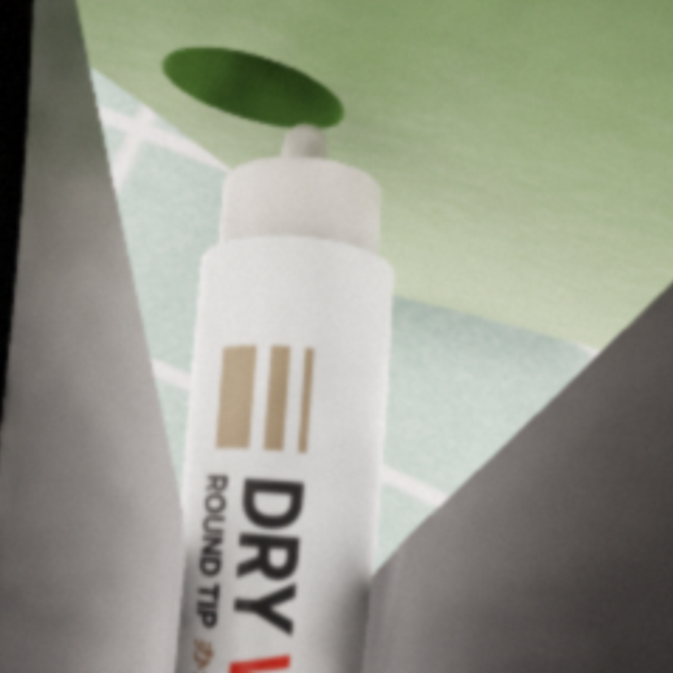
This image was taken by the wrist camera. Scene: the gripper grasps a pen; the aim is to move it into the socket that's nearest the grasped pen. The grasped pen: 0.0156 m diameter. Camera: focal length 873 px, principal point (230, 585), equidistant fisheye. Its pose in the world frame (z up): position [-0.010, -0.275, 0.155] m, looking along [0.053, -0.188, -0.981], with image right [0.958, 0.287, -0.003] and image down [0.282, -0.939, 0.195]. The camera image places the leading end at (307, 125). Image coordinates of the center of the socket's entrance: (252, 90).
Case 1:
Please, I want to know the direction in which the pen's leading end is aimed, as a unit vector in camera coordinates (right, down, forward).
[0.08, -1.00, -0.06]
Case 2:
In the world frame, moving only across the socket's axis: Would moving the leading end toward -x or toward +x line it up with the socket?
-x
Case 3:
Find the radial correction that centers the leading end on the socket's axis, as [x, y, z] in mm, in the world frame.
[-5.6, 0.0, -2.4]
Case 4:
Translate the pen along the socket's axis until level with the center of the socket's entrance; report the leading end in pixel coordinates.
(315, 98)
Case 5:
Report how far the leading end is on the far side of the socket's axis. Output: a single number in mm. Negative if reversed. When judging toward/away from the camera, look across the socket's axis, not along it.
-3
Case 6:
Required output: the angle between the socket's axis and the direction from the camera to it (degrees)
69
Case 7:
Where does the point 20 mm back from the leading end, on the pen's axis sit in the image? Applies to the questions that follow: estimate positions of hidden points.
(292, 347)
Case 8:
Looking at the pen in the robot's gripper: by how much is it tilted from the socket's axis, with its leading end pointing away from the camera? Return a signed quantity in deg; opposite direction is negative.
9
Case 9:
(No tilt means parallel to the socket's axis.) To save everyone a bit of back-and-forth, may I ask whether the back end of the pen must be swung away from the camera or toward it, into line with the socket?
Away
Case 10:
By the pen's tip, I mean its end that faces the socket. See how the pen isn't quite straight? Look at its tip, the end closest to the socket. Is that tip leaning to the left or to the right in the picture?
Left
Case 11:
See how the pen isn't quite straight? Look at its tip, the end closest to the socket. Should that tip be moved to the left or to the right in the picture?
Right
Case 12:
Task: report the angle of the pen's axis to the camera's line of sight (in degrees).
63
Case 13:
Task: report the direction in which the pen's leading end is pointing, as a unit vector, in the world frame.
[-0.21, 0.97, -0.14]
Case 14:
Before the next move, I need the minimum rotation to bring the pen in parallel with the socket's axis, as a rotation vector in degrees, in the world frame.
[8, 0, -12]
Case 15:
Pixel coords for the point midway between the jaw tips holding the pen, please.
(257, 632)
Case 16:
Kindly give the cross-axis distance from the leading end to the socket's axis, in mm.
6
